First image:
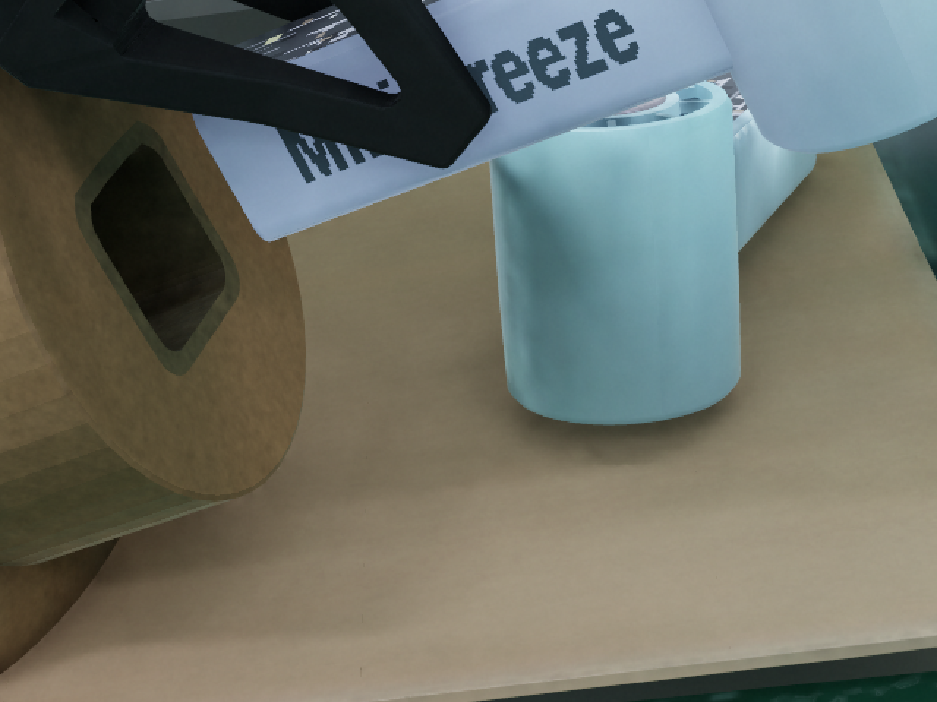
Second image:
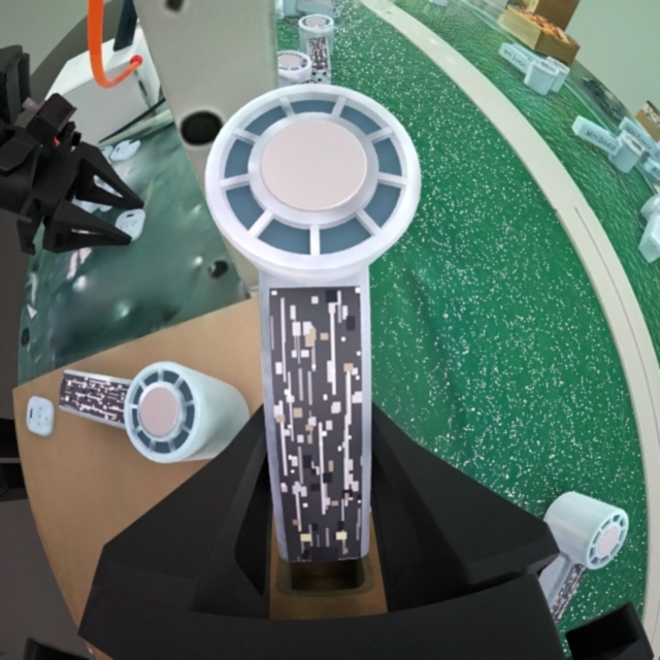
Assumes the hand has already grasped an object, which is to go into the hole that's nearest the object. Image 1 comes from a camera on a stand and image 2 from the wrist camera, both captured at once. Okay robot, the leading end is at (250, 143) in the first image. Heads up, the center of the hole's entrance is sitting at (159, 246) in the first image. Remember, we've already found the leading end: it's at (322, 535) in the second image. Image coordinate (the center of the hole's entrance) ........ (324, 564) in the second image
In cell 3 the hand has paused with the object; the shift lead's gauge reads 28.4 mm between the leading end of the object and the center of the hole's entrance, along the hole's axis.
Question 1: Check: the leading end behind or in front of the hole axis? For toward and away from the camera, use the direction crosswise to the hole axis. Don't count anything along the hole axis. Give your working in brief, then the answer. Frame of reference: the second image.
The second image: leading end at (322, 535), hole at (324, 564)
The first image: leading end at (250, 143), hole at (159, 246)
Let g be the gap along the axis, d the offset away from the second image's camera, and s the offset to the right in the second image
s ≈ -0.2 mm
In the second image it looks 11.6 mm out along the axis: 0.71 g + 0.71 d = 11.6
In the first image it looks -11.7 mm across the axis (down is positive): 0.96 d + 0.28 s = -11.7
Solving: g = 28.5 mm, d = -12.1 mm
Answer: In front
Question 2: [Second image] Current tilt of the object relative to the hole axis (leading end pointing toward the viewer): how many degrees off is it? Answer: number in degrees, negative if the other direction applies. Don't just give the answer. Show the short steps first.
Leading end at (322, 535)
50 mm back along its center line: (317, 413)
If it were straight, that would be at (320, 414)
The difference has a component of 0.6 px away from the viewer
At about 0.95 px/mm, that's 0.6 / 0.95 = 0.6 mm
Its back end leans asin(0.6 / 50) = 1° that way, so its leading end points toward the viewer
Answer: 1
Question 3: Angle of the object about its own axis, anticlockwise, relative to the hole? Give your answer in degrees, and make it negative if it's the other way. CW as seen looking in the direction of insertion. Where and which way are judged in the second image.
1
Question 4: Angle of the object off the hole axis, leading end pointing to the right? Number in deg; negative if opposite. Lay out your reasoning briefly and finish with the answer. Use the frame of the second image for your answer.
Leading end at (322, 535)
50 mm back along its center line: (317, 413)
If it were straight, that would be at (320, 414)
The difference has a component of 2.9 px to the left
At about 3.1 px/mm, that's 2.9 / 3.1 = 0.9 mm
Its back end leans asin(0.9 / 50) = 1° that way, so its leading end points to the right
Answer: 1
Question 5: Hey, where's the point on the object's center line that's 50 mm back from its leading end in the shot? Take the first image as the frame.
(484, 51)
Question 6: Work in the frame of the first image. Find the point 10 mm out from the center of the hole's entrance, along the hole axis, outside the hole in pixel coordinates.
(202, 229)
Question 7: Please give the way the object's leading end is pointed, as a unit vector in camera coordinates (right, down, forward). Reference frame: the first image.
[-0.86, 0.29, 0.41]
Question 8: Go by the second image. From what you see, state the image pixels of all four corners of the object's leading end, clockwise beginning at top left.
(283, 514), (358, 510), (371, 558), (278, 563)
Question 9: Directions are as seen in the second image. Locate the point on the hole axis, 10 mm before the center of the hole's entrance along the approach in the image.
(323, 549)
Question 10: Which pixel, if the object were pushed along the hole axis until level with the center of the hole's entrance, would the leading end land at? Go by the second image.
(324, 582)
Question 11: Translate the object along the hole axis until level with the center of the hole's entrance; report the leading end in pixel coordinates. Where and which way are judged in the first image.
(128, 191)
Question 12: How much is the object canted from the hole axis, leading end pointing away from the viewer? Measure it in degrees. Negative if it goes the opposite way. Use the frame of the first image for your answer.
-1
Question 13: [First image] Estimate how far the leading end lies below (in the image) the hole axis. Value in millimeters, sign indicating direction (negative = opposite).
-11.7
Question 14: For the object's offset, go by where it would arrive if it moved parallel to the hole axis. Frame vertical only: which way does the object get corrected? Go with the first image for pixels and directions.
Toward the bottom
